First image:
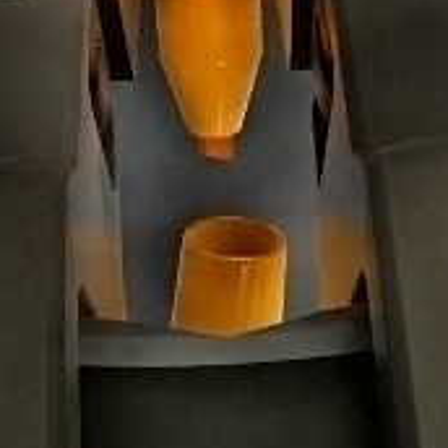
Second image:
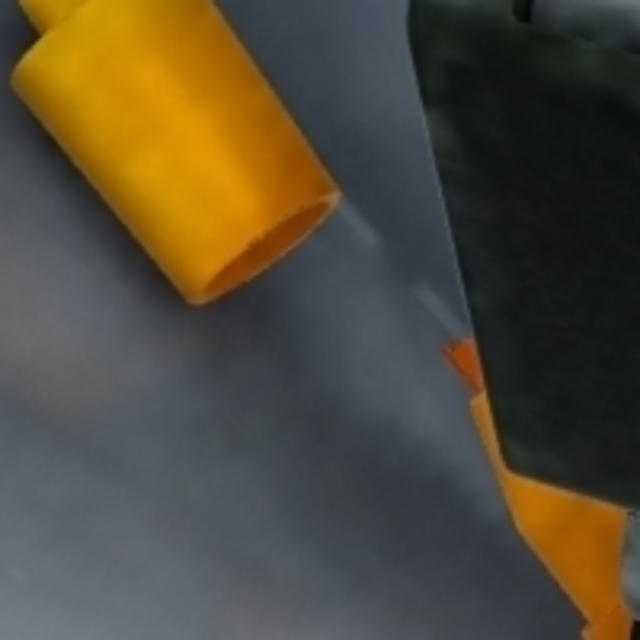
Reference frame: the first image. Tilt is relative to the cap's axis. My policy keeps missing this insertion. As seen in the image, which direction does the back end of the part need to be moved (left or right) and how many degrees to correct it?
Right, 7 degrees

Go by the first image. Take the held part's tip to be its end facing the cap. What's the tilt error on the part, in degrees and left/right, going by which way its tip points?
7° right

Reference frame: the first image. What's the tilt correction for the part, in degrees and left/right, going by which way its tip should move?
7° left

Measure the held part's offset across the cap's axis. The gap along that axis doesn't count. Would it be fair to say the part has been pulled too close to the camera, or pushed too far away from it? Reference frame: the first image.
pulled

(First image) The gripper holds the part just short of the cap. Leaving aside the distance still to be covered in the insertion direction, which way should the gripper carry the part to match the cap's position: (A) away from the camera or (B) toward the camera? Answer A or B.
A

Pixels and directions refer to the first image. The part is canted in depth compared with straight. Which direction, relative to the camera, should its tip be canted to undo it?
Away from the camera

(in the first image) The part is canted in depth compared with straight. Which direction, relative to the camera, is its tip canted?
Toward the camera

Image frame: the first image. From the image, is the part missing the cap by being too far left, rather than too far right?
Yes

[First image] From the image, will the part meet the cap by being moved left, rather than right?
No
